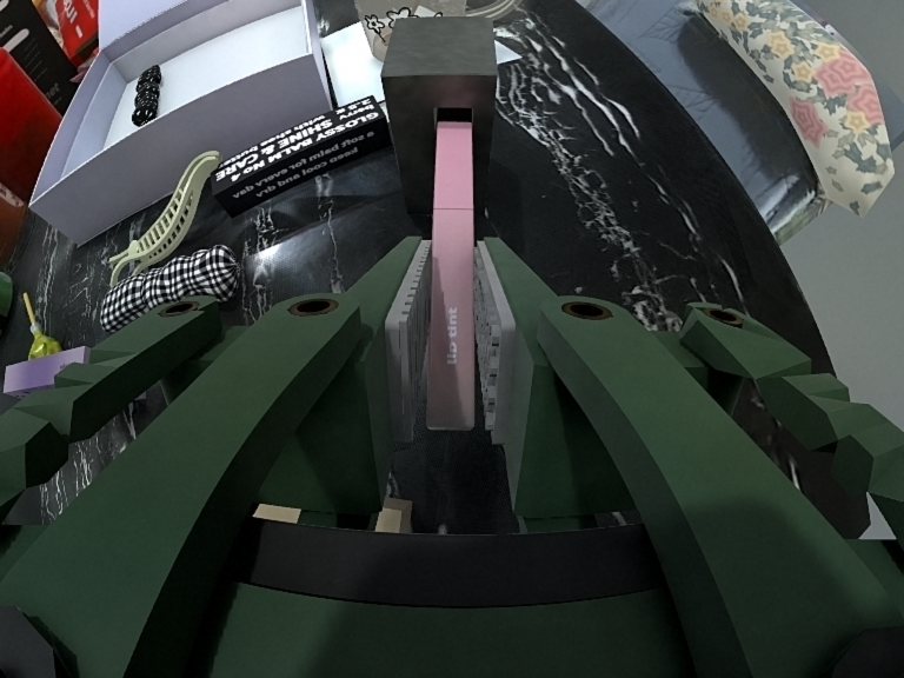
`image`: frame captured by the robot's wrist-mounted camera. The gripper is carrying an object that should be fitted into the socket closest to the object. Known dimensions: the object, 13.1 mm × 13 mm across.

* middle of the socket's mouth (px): (453, 121)
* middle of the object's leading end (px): (454, 132)
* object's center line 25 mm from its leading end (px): (453, 179)
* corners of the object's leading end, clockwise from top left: (437, 120), (471, 121), (470, 144), (438, 143)
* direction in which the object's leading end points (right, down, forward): [0.01, -0.96, 0.28]
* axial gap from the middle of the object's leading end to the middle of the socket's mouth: 1.6 mm
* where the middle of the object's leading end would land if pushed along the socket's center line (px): (454, 130)

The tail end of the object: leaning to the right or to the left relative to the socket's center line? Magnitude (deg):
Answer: 0.7 degrees right

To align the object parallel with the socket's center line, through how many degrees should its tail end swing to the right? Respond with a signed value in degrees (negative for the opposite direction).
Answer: -0.7

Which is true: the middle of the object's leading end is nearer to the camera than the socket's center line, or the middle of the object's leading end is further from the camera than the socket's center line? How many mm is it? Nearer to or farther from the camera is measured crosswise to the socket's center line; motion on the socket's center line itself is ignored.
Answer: 4.7 mm further
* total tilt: 1.1 degrees
